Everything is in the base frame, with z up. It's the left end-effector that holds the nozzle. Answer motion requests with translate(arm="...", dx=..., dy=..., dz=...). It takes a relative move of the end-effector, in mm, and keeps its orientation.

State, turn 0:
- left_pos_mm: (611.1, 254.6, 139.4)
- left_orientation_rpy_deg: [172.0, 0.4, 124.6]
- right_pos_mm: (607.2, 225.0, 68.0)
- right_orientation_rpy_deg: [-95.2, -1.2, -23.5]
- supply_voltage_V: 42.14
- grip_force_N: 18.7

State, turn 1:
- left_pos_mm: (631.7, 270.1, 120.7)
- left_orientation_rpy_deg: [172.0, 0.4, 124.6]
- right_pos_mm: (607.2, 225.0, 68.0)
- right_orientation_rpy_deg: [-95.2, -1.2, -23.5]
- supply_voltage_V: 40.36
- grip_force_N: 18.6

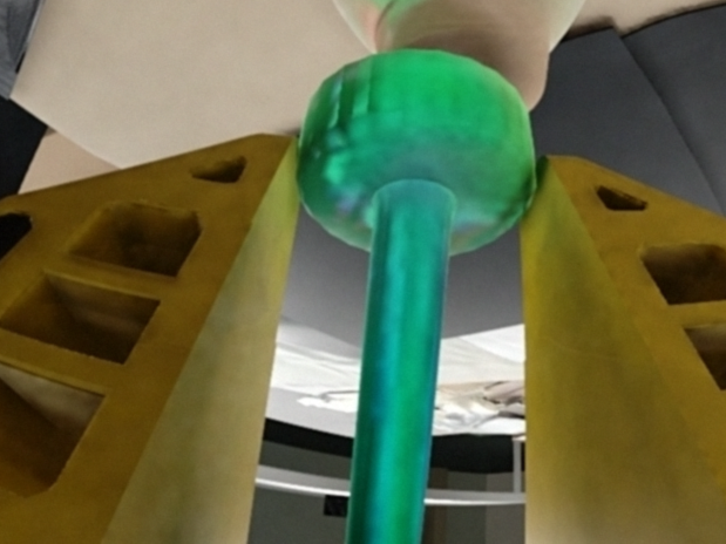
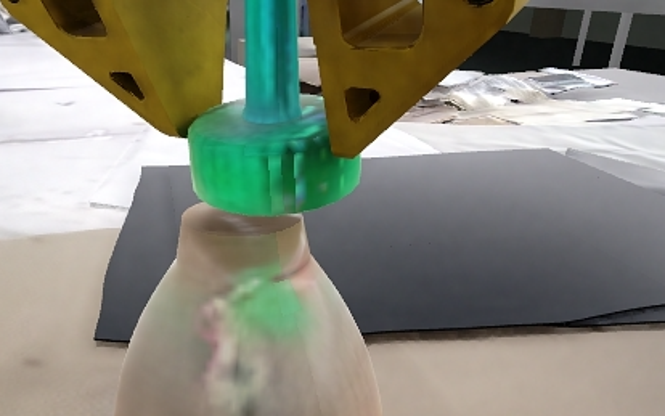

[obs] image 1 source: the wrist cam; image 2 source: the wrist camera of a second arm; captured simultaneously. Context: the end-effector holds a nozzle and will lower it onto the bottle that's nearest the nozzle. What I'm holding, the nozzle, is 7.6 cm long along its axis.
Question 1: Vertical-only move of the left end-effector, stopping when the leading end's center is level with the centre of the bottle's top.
translate(arm="left", dx=0.0, dy=0.0, dz=-6.9)

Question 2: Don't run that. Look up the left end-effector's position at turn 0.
(611.1, 254.6, 139.4)

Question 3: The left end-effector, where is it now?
(631.7, 270.1, 120.7)
